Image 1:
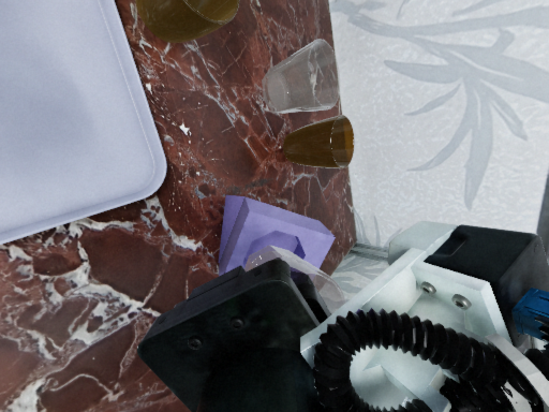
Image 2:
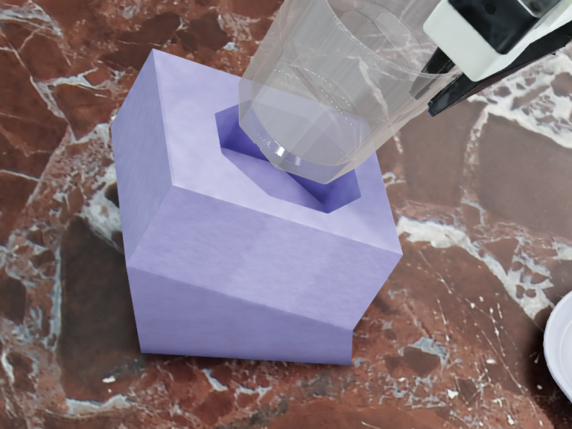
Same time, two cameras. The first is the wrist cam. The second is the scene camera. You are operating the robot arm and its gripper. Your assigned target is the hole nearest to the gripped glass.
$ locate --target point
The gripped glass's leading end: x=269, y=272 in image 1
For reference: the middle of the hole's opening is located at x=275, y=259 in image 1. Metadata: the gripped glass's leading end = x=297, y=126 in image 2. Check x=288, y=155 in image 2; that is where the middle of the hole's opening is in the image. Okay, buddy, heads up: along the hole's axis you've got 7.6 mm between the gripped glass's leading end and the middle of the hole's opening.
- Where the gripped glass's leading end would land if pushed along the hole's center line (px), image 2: x=289, y=138

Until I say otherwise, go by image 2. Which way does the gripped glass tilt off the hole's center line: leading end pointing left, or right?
Left
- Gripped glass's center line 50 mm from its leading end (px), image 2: x=352, y=57
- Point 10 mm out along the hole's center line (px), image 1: x=277, y=264
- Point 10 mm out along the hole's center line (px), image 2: x=298, y=138
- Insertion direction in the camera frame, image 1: [-0.22, -0.35, 0.91]

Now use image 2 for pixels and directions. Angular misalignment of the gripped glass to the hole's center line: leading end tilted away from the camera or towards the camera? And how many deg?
Away, 10.6 deg

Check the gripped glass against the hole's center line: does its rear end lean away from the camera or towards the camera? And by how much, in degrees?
Towards, 10.6 deg
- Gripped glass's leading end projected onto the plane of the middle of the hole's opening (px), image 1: x=268, y=268

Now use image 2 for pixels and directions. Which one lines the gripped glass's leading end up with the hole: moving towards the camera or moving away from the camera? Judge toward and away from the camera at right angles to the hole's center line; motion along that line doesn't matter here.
Towards
